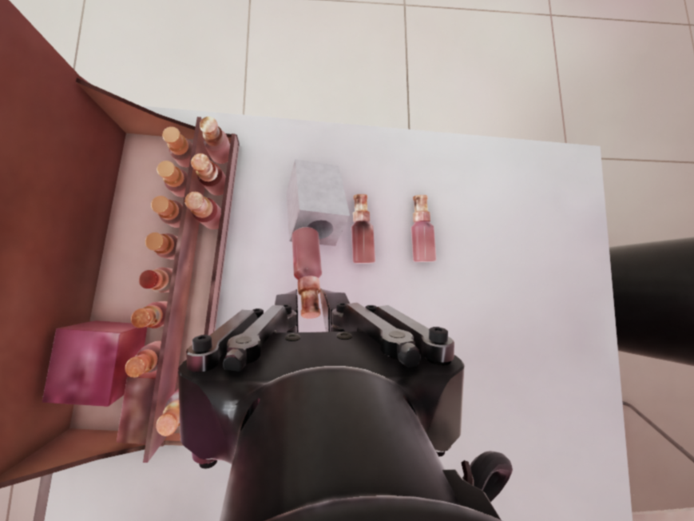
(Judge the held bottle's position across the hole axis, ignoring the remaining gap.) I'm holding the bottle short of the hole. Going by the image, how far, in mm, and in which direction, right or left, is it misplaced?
10.6 mm, left
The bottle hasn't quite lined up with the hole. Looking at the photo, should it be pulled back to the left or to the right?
It should be pulled back to the right.
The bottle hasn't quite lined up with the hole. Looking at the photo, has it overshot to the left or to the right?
It has overshot to the left.
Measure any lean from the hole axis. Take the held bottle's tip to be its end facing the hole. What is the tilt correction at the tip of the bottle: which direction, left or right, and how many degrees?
Left, 2°
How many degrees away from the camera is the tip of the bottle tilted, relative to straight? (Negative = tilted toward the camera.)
-11°
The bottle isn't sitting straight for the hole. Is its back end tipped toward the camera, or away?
Away
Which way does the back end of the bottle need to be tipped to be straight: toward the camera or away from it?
The back end needs to be tipped toward the camera.
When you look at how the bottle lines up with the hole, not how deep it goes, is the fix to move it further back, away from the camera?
Yes
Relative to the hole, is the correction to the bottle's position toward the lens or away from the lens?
Away from the lens
